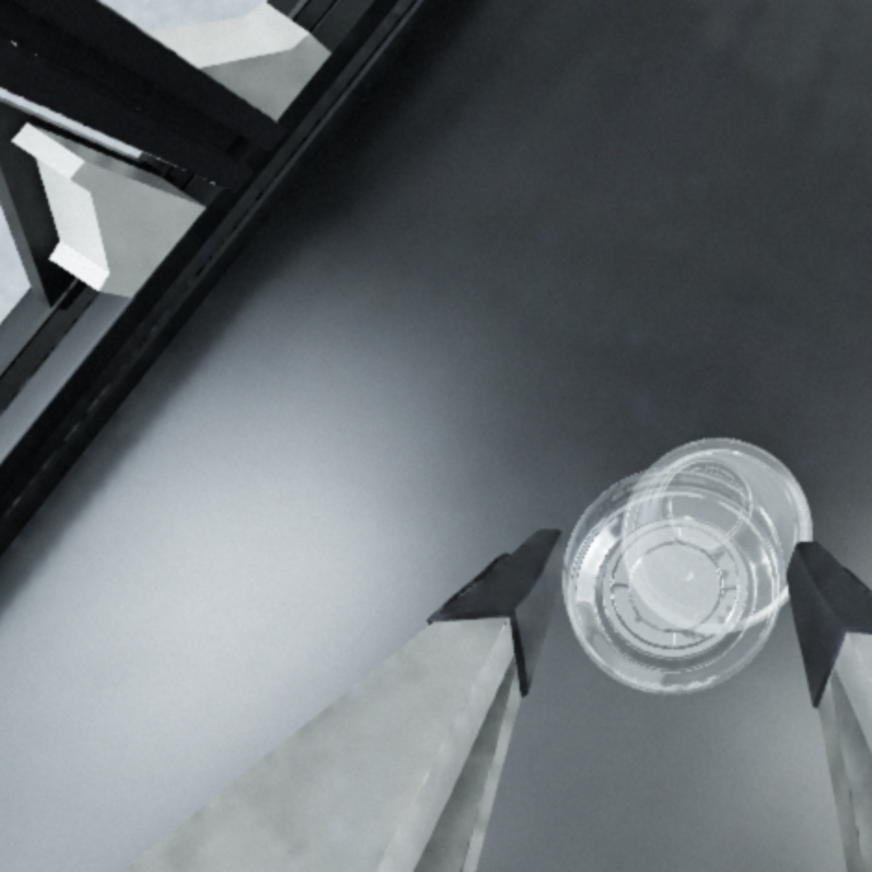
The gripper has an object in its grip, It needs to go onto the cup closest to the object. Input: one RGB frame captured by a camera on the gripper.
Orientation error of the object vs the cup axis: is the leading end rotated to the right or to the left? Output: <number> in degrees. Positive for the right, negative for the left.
+3

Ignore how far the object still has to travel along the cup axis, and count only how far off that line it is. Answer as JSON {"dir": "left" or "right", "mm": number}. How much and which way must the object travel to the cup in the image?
{"dir": "right", "mm": 11.2}

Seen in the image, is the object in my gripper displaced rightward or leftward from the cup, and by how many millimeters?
Leftward, 11.2 mm

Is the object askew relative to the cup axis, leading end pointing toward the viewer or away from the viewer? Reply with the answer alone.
Toward

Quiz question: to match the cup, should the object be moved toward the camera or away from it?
Toward it

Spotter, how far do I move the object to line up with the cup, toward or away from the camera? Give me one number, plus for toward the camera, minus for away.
+4.2 mm

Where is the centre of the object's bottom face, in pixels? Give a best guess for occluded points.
[675, 577]

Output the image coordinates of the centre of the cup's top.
[718, 536]

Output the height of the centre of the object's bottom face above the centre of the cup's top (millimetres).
6.8

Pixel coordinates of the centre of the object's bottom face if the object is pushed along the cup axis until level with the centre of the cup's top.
[674, 567]
